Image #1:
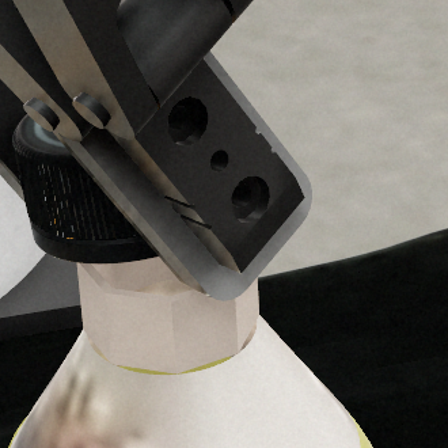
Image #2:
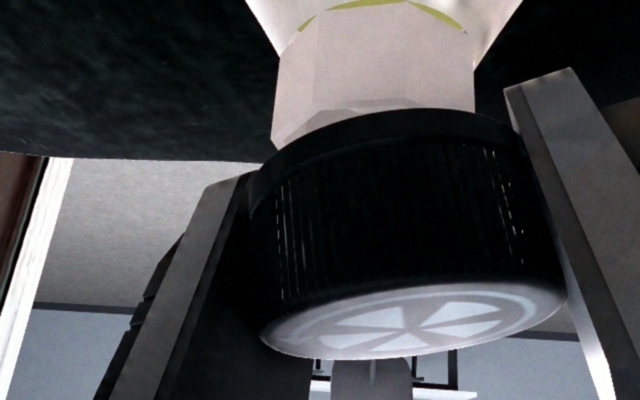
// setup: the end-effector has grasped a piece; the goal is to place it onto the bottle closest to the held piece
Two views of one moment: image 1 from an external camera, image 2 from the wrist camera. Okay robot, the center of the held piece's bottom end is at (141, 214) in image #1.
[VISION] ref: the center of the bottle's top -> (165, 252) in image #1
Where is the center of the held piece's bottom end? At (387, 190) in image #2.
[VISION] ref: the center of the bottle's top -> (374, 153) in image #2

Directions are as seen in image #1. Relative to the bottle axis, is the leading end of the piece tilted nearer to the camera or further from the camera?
Nearer

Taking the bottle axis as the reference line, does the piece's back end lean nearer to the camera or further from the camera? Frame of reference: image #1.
Further

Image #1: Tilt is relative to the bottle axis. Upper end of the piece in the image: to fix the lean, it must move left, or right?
right

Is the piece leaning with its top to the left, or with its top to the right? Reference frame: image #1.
Top to the left

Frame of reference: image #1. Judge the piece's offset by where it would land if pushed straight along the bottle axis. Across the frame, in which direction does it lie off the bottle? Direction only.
left

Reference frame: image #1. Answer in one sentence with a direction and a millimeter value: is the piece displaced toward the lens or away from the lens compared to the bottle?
It is displaced 0.9 mm away from the lens.

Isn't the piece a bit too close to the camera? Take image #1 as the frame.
No

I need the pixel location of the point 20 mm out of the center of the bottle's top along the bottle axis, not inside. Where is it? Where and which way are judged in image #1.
(156, 133)

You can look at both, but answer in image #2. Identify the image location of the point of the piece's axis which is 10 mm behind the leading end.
(400, 272)

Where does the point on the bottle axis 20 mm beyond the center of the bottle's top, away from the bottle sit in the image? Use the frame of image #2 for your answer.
(367, 313)

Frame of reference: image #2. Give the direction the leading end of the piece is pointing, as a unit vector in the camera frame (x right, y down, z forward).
[-0.09, -0.89, 0.46]

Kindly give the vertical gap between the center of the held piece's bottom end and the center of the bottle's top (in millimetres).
6.3

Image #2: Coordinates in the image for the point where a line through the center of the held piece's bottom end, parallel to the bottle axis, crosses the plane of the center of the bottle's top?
(388, 142)

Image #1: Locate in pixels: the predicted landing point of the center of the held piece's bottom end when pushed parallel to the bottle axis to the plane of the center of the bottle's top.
(144, 250)

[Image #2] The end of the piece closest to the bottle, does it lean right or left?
It leans left.

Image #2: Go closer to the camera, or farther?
Farther.

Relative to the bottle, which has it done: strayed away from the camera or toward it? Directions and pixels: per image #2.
toward
